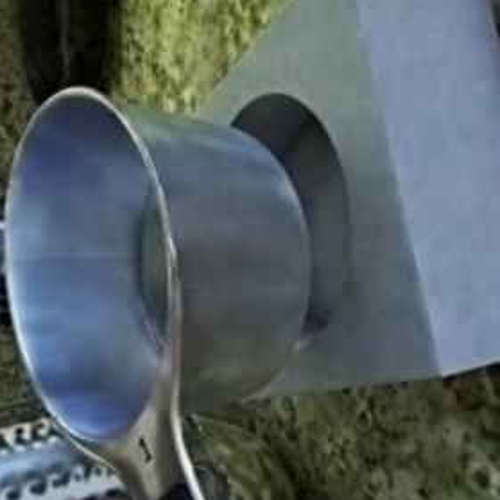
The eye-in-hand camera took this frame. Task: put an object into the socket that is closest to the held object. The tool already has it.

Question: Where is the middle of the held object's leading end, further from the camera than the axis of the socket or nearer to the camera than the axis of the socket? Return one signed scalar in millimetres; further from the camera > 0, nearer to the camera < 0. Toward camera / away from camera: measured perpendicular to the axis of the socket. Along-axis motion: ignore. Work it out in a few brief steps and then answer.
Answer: Leading end at (214, 268), socket at (268, 227)
Gap along the axis ≈ 28.7 mm
Pushed straight in, it lands at (292, 259)
Its miss has a component of 21.9 px nearer to the camera
Scale that way ≈ 1.7 px/mm
Offset = 21.9 / 1.7 = 12.9 mm
Answer: -12.9

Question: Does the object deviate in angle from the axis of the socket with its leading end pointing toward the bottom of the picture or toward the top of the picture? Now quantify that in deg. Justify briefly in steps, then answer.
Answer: Leading end at (214, 268)
50 mm back along its center line: (55, 274)
If it were straight, that would be at (43, 286)
The difference has a component of 12.2 px toward the top of the picture
At about 4.01 px/mm, that's 12.2 / 4.01 = 3.0 mm
Its tail end leans asin(3.0 / 50) = 3° that way, so its leading end points toward the bottom of the picture
Answer: 3° down

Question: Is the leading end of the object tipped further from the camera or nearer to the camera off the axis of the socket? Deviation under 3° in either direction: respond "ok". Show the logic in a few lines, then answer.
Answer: If it were straight, the object would be seen about 62° from end-on
It's seen about 51° from end-on
Its tail end leans 62 - 51 = 11° nearer to the camera, so its leading end points further from the camera
Answer: further
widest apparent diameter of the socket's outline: 256 px
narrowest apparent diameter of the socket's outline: 139 px
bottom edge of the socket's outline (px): (278, 349)
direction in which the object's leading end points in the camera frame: [0.74, -0.11, 0.66]
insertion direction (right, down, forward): [0.86, -0.15, 0.49]
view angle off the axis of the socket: 57°
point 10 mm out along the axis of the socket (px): (242, 229)
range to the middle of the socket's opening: 20.7 cm
